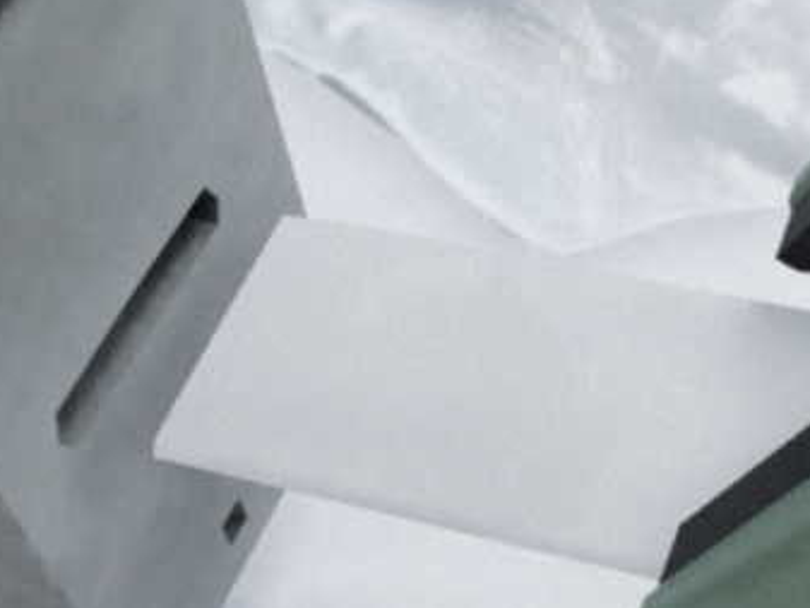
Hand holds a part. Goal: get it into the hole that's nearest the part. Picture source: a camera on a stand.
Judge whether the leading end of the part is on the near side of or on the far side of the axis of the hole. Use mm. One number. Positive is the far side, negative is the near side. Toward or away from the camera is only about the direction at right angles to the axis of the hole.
-1

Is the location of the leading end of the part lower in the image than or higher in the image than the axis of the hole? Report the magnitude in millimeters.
higher, 1 mm

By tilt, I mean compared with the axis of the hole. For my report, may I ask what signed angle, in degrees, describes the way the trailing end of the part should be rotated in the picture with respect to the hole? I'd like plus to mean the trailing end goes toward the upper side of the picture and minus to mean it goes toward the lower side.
-3°

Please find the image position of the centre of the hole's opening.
[141, 313]

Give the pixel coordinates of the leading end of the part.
[225, 330]

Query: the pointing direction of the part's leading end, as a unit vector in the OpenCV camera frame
[-0.93, -0.21, 0.30]

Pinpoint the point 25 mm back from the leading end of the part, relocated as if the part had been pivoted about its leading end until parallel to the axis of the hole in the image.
[427, 384]

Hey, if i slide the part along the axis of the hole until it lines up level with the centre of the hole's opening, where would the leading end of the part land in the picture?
[140, 307]

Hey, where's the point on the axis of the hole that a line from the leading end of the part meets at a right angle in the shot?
[226, 335]
